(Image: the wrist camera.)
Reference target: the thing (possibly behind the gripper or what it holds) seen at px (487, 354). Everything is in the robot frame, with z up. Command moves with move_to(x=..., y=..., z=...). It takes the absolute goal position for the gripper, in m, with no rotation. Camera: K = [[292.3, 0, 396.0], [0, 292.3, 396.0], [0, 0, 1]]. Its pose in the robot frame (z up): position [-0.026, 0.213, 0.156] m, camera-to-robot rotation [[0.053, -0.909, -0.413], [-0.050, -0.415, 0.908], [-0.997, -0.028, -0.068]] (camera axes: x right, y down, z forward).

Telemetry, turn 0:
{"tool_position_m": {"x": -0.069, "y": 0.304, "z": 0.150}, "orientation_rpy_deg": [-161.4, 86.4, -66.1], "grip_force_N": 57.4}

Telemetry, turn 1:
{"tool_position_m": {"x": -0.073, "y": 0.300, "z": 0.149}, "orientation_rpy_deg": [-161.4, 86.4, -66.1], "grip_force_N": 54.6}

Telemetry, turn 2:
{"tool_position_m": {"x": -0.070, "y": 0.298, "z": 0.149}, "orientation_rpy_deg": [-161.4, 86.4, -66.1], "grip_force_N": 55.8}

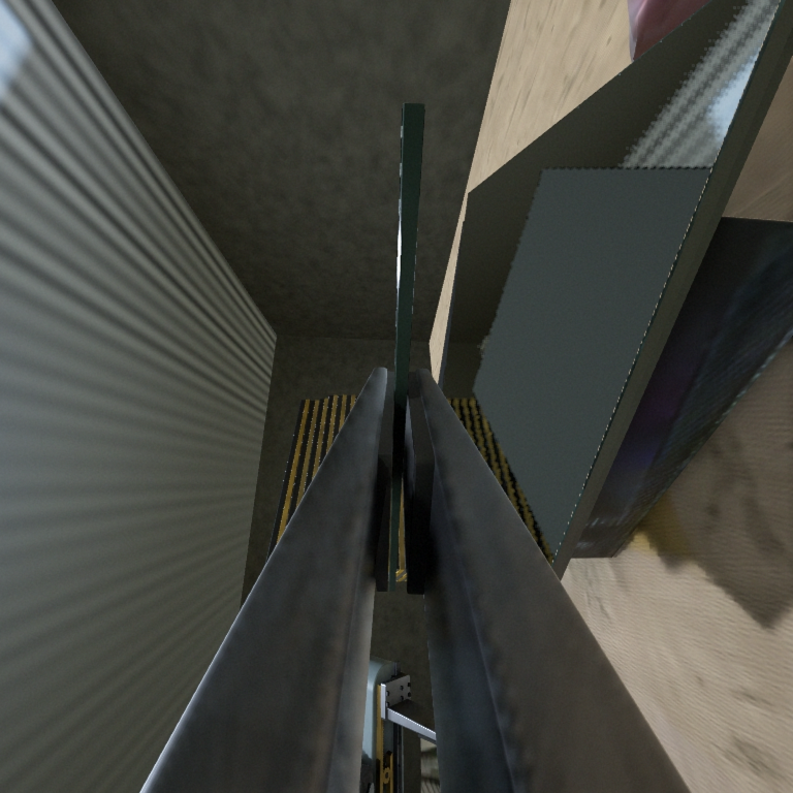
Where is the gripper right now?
{"x": -0.070, "y": 0.298, "z": 0.149}
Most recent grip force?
55.8 N
